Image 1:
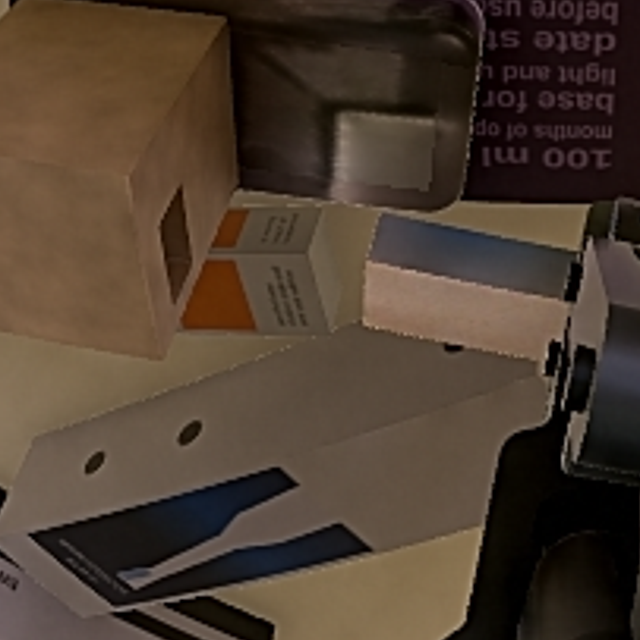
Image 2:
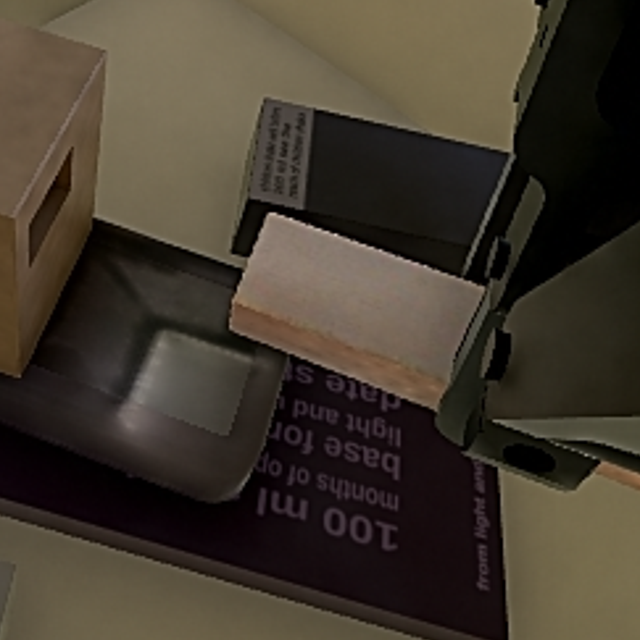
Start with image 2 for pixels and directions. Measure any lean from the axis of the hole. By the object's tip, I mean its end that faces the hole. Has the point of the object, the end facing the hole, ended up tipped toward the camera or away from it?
Away from it
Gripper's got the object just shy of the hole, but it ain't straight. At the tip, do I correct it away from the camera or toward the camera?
Toward
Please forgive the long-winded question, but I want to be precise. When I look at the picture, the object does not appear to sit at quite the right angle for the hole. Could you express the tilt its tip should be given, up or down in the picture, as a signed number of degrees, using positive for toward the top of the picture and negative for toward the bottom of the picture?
-2.4°
